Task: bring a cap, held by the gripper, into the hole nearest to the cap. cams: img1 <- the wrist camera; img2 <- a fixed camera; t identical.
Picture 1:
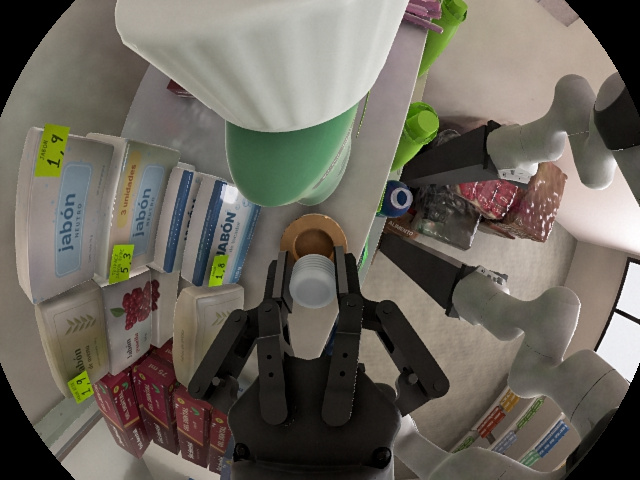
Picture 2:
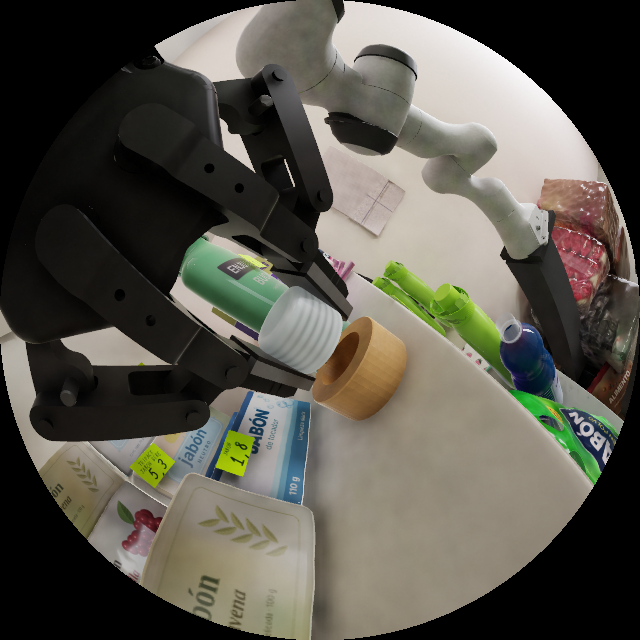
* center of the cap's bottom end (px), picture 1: (314, 273)
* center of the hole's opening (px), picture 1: (313, 248)
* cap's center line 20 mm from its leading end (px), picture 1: (312, 290)
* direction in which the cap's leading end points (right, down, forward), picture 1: [0.04, -0.39, 0.92]
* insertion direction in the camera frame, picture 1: [0.02, -0.16, 0.99]
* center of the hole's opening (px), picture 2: (339, 357)
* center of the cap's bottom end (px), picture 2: (318, 341)
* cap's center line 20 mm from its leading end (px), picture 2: (279, 318)
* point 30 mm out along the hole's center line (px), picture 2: (289, 325)
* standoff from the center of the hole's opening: 17.0 mm
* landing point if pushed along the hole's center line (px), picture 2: (349, 361)
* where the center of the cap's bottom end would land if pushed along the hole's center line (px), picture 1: (315, 266)

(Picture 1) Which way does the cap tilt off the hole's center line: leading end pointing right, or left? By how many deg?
right, 2°

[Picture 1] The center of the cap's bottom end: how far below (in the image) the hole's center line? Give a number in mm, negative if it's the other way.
13.7

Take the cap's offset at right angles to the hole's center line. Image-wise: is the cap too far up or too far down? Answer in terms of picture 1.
Too far down

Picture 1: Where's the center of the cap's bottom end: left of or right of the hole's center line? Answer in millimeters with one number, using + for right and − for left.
1.5

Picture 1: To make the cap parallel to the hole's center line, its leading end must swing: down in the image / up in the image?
down

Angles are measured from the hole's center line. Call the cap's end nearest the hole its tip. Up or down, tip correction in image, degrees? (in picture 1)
Down 14°

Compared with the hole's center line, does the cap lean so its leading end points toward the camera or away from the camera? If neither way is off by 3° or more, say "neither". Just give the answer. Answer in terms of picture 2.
away

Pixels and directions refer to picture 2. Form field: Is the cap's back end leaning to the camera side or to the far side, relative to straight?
The back end leans 14° to the camera side.
